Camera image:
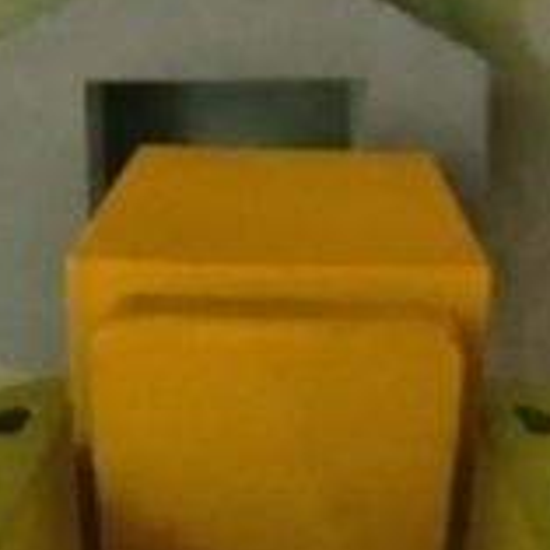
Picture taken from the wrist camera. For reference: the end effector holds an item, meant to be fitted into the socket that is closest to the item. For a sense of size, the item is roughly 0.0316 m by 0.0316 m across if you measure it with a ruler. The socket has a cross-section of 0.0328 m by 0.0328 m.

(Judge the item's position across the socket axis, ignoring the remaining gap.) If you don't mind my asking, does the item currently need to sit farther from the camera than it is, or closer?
closer
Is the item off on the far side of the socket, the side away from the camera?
Yes
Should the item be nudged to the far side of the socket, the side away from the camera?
No
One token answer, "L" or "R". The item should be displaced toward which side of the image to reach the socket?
L
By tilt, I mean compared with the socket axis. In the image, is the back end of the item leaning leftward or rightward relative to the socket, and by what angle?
Leftward, 3°
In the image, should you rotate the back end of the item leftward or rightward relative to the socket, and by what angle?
Rightward, 3°
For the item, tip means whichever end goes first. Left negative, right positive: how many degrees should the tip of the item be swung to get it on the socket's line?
-3°
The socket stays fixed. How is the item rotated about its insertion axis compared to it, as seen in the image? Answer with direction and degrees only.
clockwise 2 degrees
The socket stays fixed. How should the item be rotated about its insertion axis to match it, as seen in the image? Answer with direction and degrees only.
counterclockwise 2 degrees
